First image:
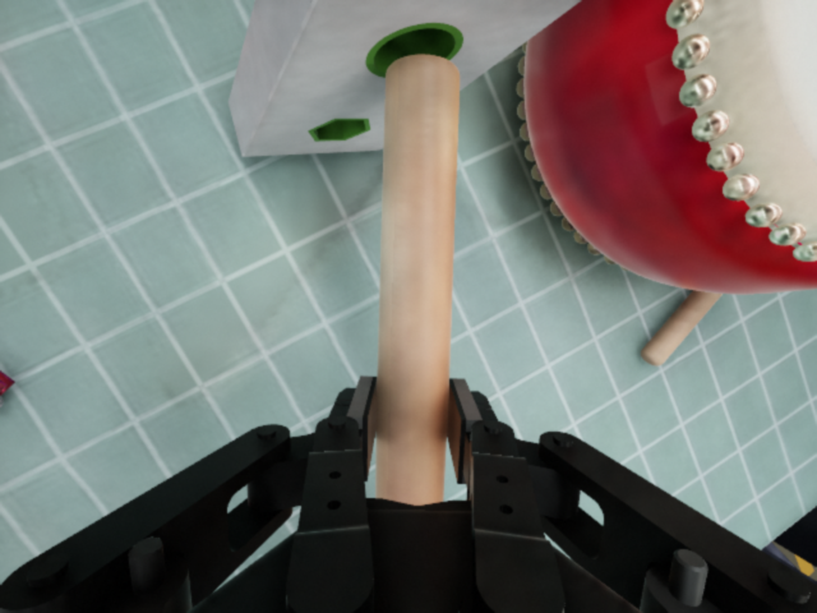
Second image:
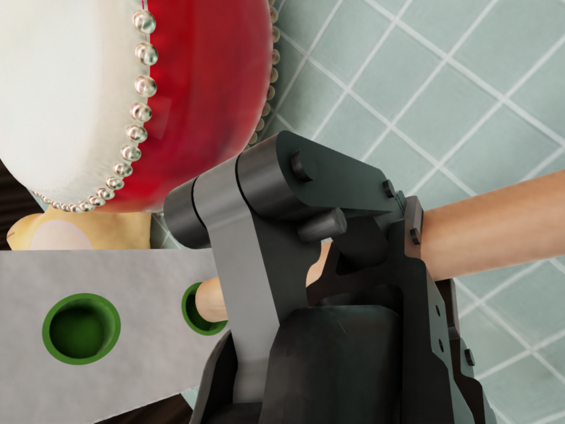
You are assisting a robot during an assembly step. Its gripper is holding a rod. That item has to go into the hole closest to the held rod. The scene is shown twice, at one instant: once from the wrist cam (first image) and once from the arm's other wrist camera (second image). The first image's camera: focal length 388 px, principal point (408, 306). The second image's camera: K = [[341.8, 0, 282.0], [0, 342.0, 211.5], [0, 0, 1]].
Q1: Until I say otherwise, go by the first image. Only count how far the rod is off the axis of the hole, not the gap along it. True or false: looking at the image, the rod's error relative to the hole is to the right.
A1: True
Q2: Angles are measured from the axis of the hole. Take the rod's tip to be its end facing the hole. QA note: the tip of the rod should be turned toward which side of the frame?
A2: Left
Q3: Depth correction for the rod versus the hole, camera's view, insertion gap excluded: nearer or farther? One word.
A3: nearer
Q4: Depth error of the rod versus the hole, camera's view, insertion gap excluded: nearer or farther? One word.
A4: farther
